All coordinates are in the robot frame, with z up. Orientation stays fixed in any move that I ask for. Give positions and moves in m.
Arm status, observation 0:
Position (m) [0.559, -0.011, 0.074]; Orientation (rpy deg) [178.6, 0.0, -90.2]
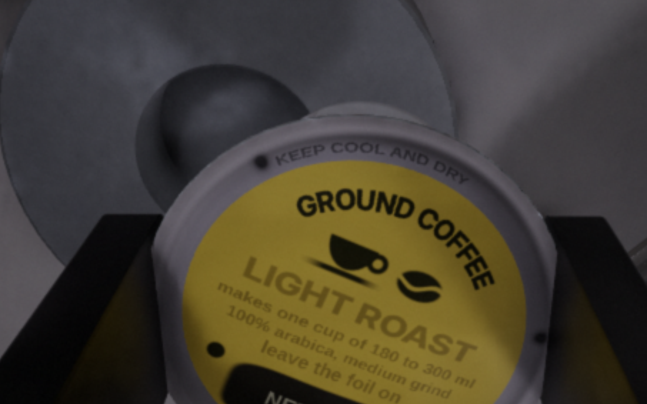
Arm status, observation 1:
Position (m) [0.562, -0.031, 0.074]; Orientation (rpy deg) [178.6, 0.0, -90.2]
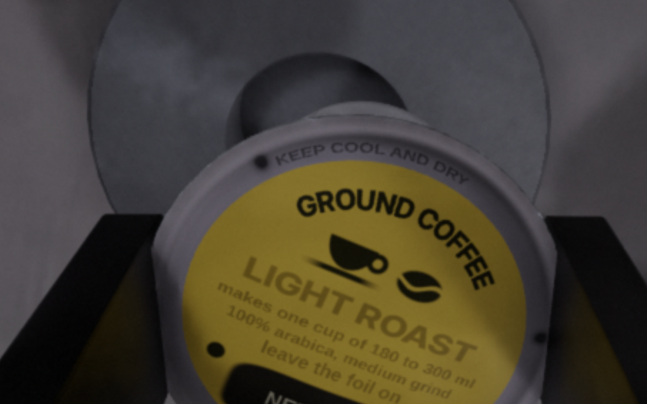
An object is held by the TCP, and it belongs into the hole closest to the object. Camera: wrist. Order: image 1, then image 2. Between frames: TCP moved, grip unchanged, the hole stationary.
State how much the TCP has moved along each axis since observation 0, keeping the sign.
[0.003, -0.020, 0.000]

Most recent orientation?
[178.6, 0.0, -90.2]

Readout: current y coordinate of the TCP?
-0.031
